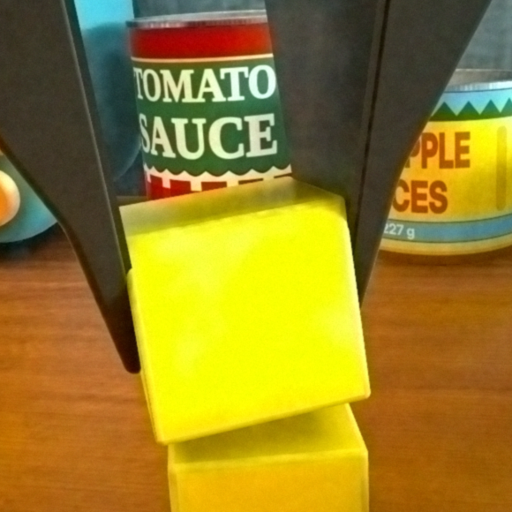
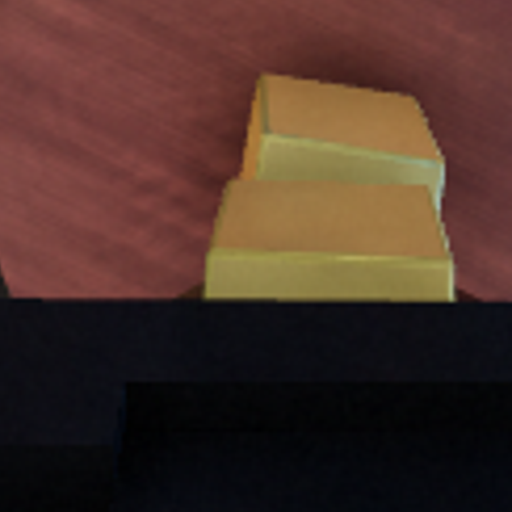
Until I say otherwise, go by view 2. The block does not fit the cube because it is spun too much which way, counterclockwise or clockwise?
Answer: counterclockwise

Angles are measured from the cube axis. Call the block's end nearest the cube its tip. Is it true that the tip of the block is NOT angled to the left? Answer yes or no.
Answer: yes

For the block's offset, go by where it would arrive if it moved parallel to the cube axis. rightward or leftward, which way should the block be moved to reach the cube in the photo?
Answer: rightward

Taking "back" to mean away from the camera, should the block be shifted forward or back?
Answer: forward

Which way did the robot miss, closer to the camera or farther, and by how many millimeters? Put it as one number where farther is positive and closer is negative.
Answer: +2.3 mm

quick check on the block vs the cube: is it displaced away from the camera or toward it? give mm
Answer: away from the camera, 2.3 mm

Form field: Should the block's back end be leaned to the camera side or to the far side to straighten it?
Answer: The back end should be leaned 7° to the far side.
